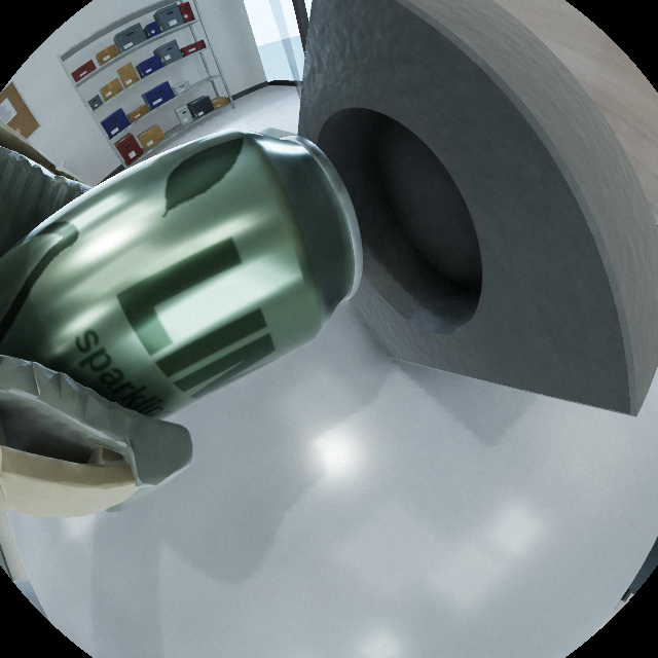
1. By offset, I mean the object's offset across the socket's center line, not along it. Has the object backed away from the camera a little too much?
Yes
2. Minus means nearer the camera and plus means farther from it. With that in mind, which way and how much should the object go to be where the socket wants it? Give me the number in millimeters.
-10.1 mm
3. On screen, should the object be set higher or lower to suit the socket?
lower
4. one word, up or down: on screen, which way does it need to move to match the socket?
down
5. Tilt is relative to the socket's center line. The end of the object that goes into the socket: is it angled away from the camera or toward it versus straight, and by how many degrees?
Away from the camera, 8°
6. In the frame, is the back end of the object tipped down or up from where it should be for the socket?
up
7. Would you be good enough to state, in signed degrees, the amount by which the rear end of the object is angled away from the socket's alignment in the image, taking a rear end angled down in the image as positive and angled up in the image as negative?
-7°
